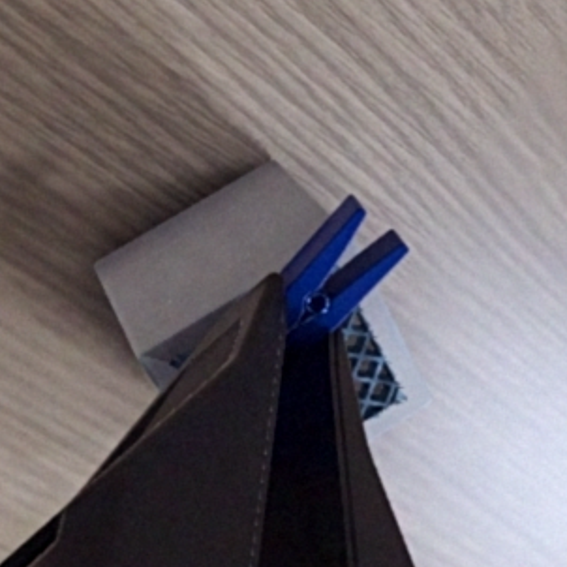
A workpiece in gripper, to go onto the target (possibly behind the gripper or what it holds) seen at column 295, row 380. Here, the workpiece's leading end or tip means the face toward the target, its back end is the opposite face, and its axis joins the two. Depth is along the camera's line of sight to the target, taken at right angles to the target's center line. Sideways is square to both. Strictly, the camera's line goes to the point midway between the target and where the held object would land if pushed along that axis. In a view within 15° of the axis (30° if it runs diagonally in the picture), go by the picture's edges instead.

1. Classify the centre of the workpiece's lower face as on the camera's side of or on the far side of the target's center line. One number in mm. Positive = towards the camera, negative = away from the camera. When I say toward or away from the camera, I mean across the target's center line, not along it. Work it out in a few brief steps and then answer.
Leading end at (279, 318), target at (295, 380)
Gap along the axis ≈ 4.1 mm
Pushed straight on, it lands at (271, 307)
Its miss has a component of 73.0 px towards the camera
Scale that way ≈ 5.19 px/mm
Offset = 73.0 / 5.19 = 14.1 mm
Answer: 14.1

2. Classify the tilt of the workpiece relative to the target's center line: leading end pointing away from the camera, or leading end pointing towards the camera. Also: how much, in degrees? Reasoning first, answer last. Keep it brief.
If it were straight, the workpiece would be seen about 31° from end-on
It's seen about 24° from end-on
Its back end leans 31 - 24 = 7° towards the camera, so its leading end points away from the camera
Answer: Away, 7 degrees
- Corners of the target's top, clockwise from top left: (133, 356), (349, 226), (435, 401), (245, 522)
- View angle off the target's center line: 34 degrees
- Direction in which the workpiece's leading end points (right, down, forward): [-0.24, -0.37, 0.90]
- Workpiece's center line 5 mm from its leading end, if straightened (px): (289, 331)
